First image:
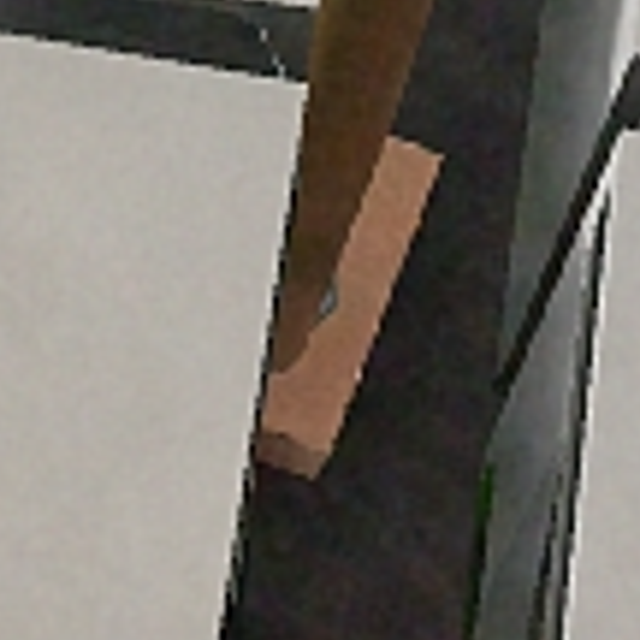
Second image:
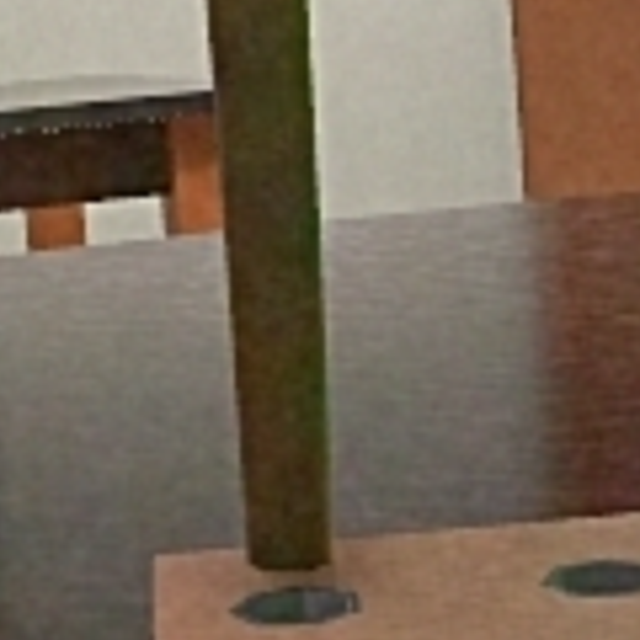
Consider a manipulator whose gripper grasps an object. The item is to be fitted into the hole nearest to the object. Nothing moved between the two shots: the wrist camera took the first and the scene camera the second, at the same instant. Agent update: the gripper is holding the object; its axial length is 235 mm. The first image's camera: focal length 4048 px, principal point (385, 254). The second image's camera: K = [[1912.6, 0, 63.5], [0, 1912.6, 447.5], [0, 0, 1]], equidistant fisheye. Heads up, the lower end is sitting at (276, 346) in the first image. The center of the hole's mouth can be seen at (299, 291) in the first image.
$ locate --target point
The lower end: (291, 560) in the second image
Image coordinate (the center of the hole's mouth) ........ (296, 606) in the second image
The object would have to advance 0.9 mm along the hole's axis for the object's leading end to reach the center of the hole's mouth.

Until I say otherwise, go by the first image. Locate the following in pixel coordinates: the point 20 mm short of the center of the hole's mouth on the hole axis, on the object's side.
(313, 256)
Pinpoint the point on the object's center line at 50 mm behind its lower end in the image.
(297, 256)
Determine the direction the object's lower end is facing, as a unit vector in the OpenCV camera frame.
[-0.06, 0.15, 0.99]
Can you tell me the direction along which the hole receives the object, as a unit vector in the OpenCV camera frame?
[-0.07, 0.14, 0.99]
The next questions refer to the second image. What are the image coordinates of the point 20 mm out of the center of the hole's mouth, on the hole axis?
(267, 197)
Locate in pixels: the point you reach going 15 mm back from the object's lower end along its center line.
(276, 270)
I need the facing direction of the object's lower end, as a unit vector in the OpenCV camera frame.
[0.08, 0.97, 0.21]
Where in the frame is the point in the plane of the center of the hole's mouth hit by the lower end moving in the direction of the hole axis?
(292, 576)
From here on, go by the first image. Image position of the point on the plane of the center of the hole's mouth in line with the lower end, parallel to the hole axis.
(275, 347)
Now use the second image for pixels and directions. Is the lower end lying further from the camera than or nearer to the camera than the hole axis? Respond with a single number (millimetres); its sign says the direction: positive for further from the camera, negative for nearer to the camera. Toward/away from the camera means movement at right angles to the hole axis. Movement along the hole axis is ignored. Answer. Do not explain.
5.1
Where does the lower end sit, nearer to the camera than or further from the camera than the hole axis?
further
